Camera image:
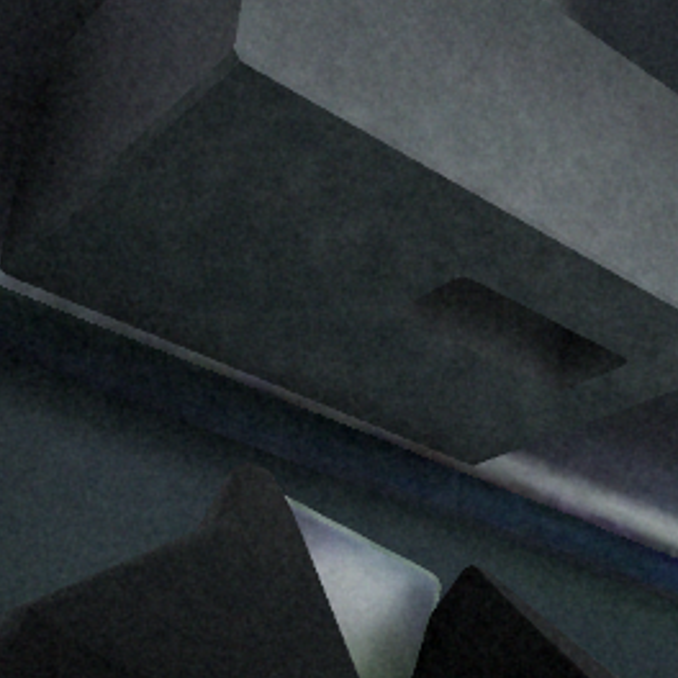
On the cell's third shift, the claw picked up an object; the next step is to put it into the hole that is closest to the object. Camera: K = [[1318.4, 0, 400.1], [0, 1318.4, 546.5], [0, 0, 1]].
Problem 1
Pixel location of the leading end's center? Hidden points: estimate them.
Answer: (336, 536)
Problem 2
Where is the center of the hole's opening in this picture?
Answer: (514, 337)
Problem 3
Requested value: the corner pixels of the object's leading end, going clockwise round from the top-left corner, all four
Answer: (223, 495), (259, 478), (448, 577), (404, 588)
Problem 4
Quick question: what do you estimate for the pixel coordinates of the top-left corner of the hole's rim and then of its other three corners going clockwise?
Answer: (392, 312), (462, 274), (632, 362), (559, 392)
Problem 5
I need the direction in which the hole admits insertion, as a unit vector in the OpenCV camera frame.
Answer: [0.09, -0.94, 0.33]
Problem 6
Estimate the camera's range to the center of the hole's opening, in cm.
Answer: 16.5 cm
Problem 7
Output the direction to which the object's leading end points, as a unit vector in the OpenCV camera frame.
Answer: [0.29, -0.89, 0.35]
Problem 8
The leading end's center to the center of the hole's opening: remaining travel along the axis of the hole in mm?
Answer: 32 mm
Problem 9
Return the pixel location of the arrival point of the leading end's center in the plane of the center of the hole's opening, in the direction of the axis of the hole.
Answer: (365, 282)
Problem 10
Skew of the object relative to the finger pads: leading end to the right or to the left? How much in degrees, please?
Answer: 0°
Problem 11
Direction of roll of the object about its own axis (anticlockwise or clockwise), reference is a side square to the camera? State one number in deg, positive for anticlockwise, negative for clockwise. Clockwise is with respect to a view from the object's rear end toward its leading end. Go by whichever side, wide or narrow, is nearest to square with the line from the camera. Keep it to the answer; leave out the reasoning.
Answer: -24
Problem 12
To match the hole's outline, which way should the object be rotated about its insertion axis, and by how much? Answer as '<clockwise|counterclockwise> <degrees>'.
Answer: clockwise 6
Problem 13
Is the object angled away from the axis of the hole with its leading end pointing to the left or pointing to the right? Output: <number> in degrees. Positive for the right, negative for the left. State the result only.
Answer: 12
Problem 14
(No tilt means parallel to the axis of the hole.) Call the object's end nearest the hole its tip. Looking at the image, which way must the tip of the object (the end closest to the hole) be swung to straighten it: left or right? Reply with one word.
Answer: left
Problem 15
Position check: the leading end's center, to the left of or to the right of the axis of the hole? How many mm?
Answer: 18 mm left
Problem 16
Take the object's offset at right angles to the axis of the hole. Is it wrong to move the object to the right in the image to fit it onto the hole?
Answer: No
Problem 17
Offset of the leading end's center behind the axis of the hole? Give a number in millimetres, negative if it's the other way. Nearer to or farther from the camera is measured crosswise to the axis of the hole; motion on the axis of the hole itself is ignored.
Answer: -10
